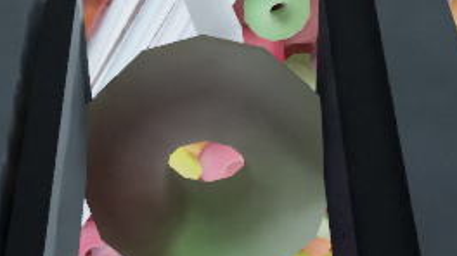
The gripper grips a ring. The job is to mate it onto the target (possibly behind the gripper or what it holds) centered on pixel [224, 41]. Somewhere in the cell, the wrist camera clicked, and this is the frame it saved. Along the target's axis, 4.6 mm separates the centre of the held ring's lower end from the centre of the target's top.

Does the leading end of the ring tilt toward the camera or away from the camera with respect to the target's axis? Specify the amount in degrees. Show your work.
Leading end at (206, 134)
10 mm back along its center line: (206, 212)
If it were straight, that would be at (241, 227)
The difference has a component of 23.2 px toward the camera
At about 11.36 px/mm, that's 23.2 / 11.36 = 2.0 mm
Its tail end leans asin(2.0 / 10) = 12° that way, so its leading end points away from the camera
Final answer: Away, 12°

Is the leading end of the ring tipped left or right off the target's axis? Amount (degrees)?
Right, 10°

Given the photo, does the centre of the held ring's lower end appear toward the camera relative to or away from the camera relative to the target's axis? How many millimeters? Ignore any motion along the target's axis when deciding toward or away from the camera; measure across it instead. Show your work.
Leading end at (206, 134), target at (224, 41)
Gap along the axis ≈ 4.6 mm
Pushed straight on, it lands at (192, 97)
Its miss has a component of 38.7 px away from the camera
Scale that way ≈ 10.73 px/mm
Offset = 38.7 / 10.73 = 3.6 mm
Final answer: Away, 3.6 mm
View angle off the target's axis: 37°
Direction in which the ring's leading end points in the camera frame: [0.05, -0.37, 0.93]
